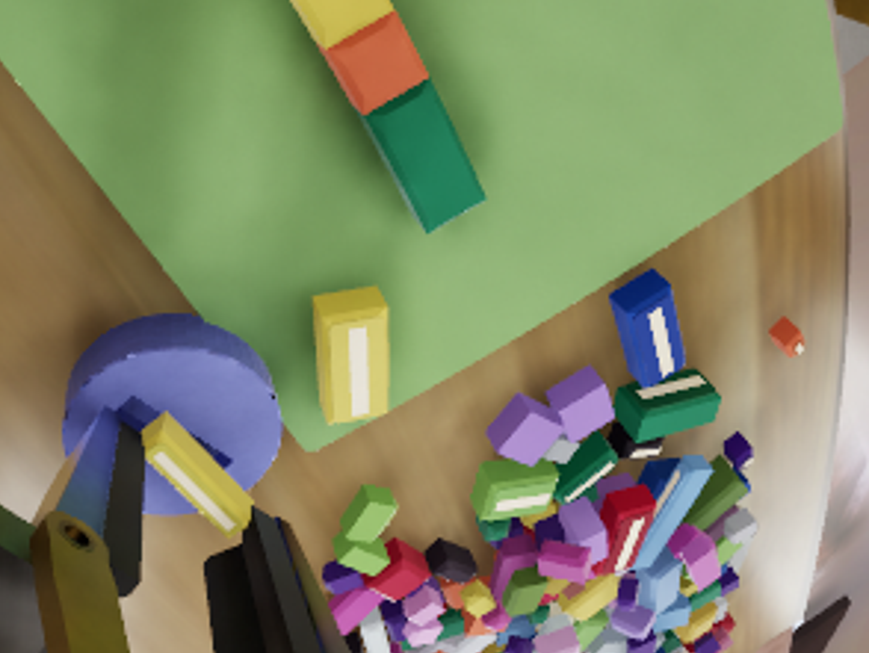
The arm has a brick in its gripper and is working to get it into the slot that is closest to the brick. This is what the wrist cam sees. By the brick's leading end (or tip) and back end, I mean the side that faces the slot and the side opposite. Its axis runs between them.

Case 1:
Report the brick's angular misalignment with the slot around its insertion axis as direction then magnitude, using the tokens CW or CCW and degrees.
CW 6.4
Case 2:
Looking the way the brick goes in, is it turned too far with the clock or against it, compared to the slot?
With it
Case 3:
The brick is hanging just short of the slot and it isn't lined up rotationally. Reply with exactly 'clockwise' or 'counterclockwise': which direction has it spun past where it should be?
clockwise
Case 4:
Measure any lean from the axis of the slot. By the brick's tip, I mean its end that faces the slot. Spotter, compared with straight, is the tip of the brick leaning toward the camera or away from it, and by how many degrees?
Away from the camera, 13.0°
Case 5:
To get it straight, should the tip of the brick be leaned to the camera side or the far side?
Lean it 13.0° to the camera side.
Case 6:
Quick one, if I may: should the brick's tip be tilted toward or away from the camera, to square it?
Toward
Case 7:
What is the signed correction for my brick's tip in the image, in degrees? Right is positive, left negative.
-7.5°
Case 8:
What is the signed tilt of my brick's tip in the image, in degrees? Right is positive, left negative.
7.5°
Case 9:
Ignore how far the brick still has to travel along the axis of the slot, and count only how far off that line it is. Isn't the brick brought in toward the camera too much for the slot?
No
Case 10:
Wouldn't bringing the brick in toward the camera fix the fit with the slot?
Yes
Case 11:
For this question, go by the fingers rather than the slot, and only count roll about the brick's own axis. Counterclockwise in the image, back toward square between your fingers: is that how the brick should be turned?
Yes
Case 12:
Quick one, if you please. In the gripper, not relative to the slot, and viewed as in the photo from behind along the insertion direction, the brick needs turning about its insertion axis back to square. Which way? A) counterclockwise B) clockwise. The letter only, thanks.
A
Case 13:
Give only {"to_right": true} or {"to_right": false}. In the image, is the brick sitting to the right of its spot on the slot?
{"to_right": true}
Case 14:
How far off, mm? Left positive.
-5.6 mm
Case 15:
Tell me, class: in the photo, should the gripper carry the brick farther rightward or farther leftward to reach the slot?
It should carry it farther leftward.
